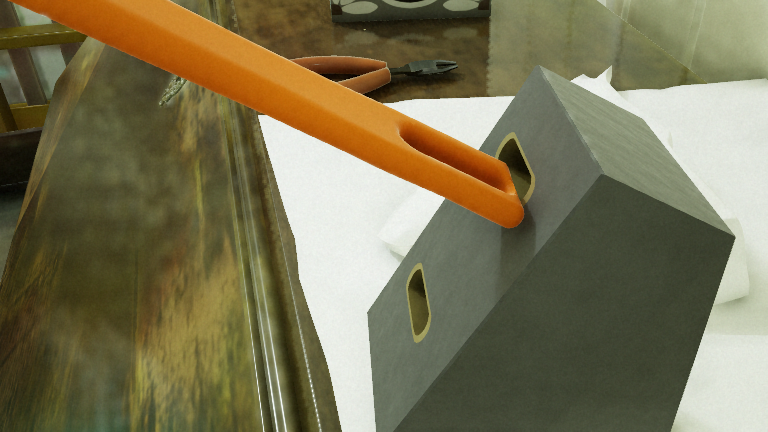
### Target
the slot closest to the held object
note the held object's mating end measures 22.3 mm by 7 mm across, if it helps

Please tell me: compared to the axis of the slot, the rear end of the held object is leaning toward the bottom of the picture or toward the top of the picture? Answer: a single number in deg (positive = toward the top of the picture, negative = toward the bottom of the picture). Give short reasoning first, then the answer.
Leading end at (513, 198)
50 mm back along its center line: (317, 110)
If it were straight, that would be at (316, 112)
The difference has a component of 2.9 px toward the top of the picture
At about 4.82 px/mm, that's 2.9 / 4.82 = 0.6 mm
Its rear end leans asin(0.6 / 50) = 1° that way, so its leading end points toward the bottom of the picture
So: 1
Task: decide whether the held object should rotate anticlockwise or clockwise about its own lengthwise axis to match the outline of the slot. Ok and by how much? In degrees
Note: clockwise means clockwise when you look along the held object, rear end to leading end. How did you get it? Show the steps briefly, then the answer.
Across its leading end, its midline runs from (505, 207) to (520, 189)
Matched to the slot, that would run from (505, 208) to (520, 188)
So it's rolled about 1° clockwise
So: 1 deg anticlockwise
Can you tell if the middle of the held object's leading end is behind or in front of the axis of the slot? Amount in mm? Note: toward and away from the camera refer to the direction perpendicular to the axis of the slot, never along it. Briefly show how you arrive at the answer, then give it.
Leading end at (513, 198), slot at (513, 169)
Gap along the axis ≈ 1.6 mm
Pushed straight in, it lands at (518, 201)
Its miss has a component of 17.6 px toward the viewer
Scale that way ≈ 1.97 px/mm
Offset = 17.6 / 1.97 = 8.9 mm
So: 8.9 mm in front
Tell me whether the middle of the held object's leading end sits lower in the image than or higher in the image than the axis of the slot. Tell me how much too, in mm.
6.2 mm lower
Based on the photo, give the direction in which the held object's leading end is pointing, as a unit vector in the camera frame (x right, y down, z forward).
[0.87, 0.36, 0.33]
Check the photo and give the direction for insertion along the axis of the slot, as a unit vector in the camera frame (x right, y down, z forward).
[0.88, 0.35, 0.32]
